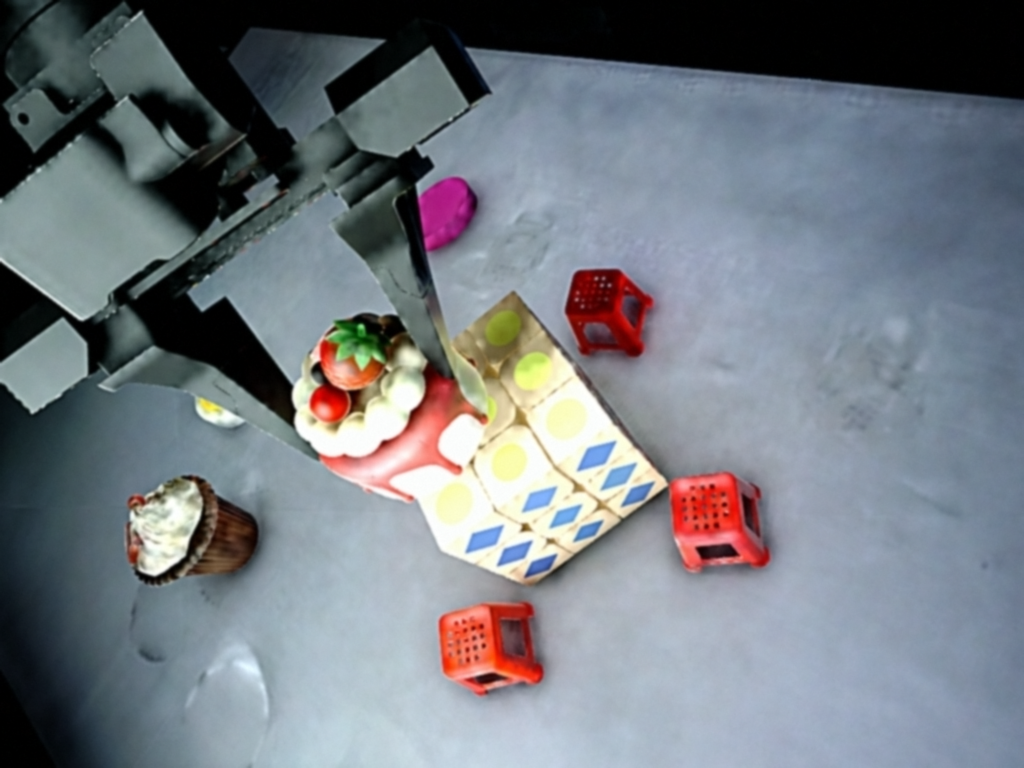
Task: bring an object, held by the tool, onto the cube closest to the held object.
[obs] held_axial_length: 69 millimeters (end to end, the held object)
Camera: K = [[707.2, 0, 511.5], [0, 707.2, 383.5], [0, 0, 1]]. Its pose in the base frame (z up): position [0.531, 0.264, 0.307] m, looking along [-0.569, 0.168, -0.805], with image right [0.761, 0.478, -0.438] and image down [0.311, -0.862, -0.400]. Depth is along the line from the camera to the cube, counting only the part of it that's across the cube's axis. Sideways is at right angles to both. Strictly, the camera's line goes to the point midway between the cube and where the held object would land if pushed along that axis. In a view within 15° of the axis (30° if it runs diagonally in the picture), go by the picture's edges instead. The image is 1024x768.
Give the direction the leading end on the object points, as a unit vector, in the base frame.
[0.00, 0.00, -1.00]
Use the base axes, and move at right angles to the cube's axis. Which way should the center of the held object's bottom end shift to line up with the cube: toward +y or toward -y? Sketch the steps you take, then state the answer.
Move toward the bottom of the picture ≈ -18.4 mm, along [-0.14, -0.99, 0.00]
Move further from the camera ≈ -6.0 mm, along [-0.99, 0.14, 0.00]
y: -18.4 × -0.99 + -6.0 × 0.14 = 17.4 mm
Answer: +y
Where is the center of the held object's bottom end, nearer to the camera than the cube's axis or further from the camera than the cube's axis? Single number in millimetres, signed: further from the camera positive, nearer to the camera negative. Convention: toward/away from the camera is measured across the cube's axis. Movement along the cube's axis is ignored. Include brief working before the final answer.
Leading end at (418, 420), cube at (480, 411)
Gap along the axis ≈ 23.3 mm
Pushed straight on, it lands at (447, 439)
Its miss has a component of 10.7 px further from the camera
Scale that way ≈ 1.8 px/mm
Offset = 10.7 / 1.8 = 5.9 mm
Answer: 5.9
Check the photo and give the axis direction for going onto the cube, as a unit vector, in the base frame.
[0.00, 0.00, -1.00]
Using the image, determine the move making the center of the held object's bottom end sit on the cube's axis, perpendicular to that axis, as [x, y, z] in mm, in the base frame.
[8.5, 17.4, 0.0]
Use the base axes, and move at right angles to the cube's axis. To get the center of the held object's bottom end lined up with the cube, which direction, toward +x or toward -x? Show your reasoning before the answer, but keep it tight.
Move toward the bottom of the picture ≈ -18.4 mm, along [-0.14, -0.99, 0.00]
Move further from the camera ≈ -6.0 mm, along [-0.99, 0.14, 0.00]
x: -18.4 × -0.14 + -6.0 × -0.99 = 8.5 mm
Answer: +x
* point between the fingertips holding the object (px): (392, 413)
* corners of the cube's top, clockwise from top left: (371, 402), (514, 287), (613, 423), (440, 552)
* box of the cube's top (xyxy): [371, 287, 613, 552]
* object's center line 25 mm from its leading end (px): (383, 397)
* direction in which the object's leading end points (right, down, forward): [0.44, 0.40, 0.80]
